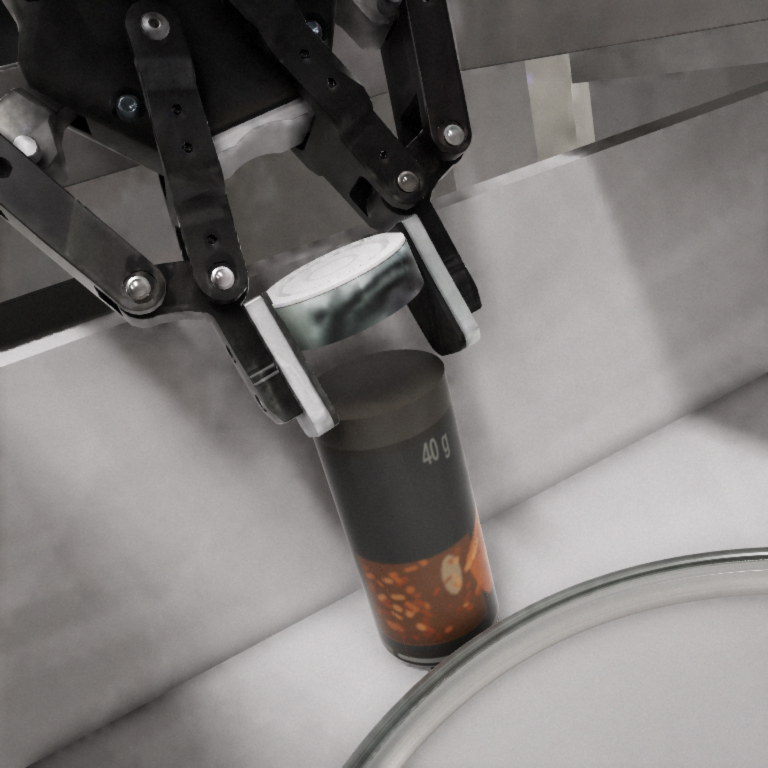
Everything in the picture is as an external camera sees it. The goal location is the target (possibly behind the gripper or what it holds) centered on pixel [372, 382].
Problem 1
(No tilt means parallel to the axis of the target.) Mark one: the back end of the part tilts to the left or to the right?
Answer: left
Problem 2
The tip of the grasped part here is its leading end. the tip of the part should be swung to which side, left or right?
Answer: left
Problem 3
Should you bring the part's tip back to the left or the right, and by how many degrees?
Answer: The left, 10°
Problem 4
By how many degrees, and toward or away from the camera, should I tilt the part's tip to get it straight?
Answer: 4 degrees, away from the camera.
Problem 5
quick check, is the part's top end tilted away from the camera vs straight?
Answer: yes
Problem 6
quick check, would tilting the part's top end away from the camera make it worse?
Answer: yes
